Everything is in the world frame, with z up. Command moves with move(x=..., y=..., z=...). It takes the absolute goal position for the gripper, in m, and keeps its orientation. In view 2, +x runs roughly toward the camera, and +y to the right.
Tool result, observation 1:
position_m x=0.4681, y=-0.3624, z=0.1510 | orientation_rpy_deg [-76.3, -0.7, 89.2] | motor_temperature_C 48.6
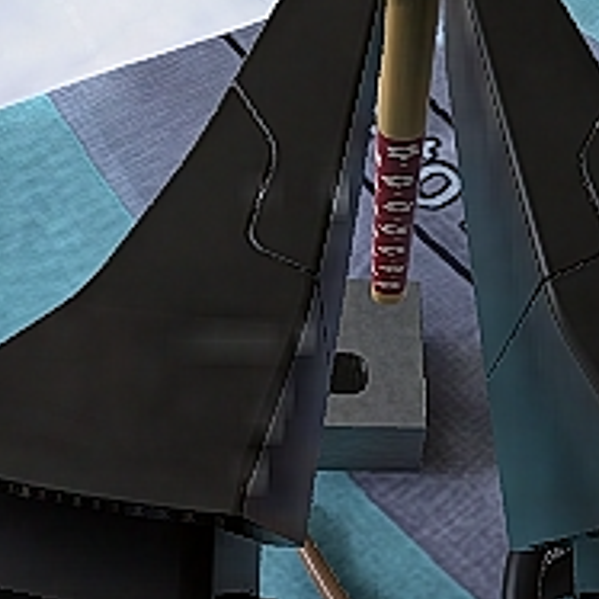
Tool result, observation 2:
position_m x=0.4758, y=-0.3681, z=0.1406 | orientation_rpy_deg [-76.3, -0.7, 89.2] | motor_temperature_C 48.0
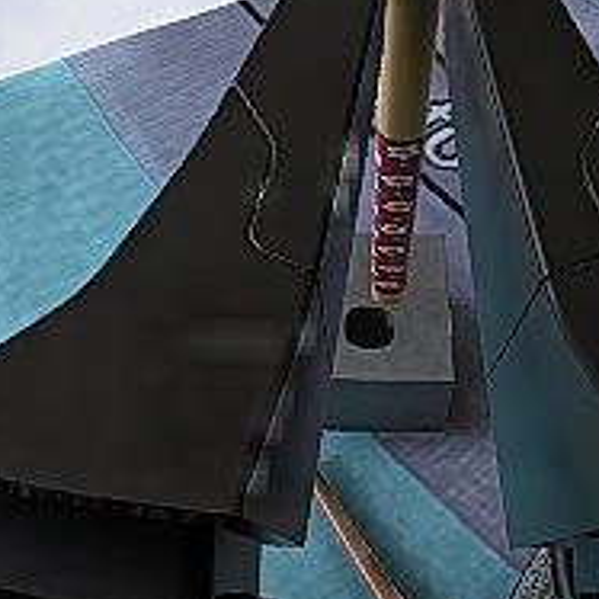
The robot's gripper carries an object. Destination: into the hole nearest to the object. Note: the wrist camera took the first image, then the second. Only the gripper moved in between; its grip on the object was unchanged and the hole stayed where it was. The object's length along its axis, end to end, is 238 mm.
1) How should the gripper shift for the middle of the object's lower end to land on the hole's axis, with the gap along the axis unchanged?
move(x=0.4807, y=-0.3722, z=0.1406)
